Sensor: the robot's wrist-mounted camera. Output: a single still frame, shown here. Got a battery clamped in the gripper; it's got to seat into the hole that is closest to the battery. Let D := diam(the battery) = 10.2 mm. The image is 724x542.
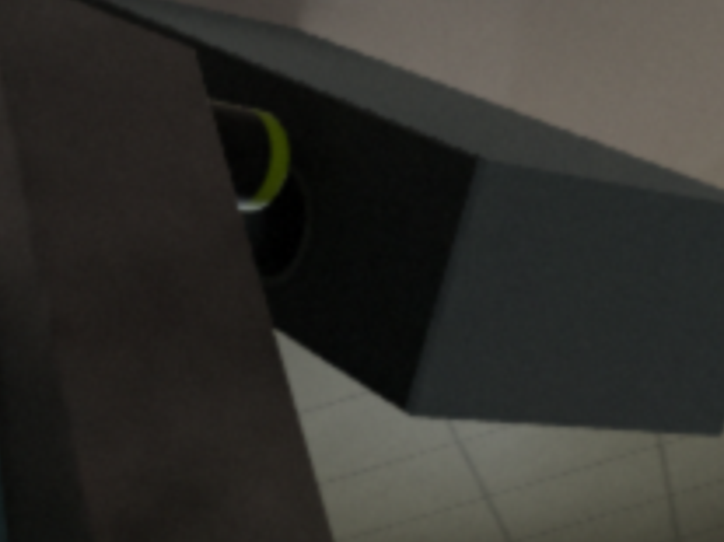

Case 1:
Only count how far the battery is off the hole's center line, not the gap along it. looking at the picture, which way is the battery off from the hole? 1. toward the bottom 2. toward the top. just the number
2

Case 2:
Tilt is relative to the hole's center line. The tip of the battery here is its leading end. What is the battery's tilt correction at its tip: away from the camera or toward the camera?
The tip needs 11° toward the camera.

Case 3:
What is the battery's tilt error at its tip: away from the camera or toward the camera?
The tip is off by 11° away from the camera.

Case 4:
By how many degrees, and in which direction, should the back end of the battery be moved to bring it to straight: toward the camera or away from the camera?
11°, away from the camera
